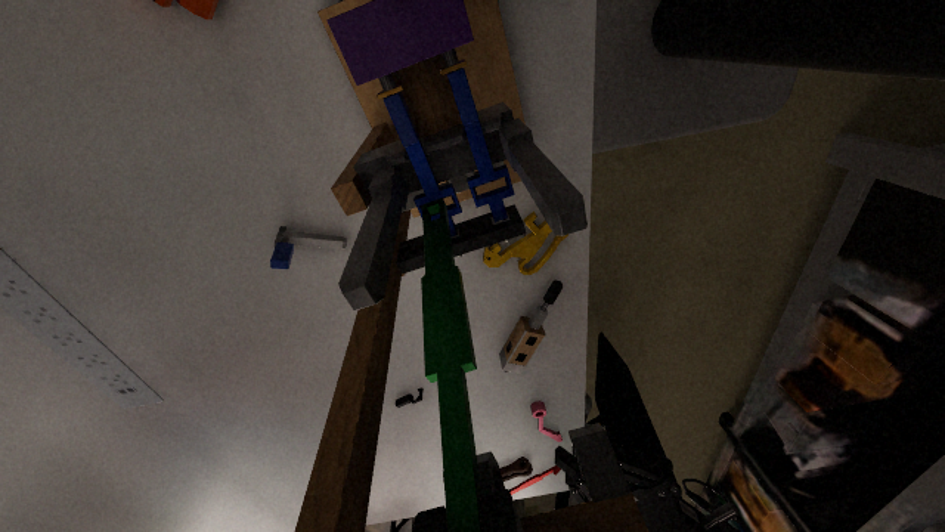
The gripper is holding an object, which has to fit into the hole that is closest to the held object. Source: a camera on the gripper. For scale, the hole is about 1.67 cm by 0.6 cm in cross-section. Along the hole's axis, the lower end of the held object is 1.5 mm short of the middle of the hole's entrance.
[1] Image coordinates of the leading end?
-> (433, 202)
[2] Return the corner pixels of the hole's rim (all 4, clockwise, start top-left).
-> (420, 206), (451, 195), (456, 207), (425, 217)
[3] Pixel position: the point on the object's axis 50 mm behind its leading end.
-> (440, 264)
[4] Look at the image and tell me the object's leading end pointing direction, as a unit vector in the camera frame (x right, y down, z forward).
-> [-0.14, -0.66, 0.74]
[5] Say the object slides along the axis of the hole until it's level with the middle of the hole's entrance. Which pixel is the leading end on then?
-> (433, 201)
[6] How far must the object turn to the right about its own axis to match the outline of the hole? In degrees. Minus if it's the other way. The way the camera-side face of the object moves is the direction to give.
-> +1
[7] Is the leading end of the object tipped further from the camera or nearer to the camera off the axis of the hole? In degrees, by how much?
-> nearer, 9°
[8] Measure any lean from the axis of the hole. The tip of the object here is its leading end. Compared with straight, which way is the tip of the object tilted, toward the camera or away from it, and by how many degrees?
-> Toward the camera, 9°
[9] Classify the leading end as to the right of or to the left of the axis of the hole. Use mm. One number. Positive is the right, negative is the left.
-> -2
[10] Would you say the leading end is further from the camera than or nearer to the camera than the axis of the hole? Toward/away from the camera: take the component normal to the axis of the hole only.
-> nearer
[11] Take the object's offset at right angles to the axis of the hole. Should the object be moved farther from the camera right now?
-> Yes
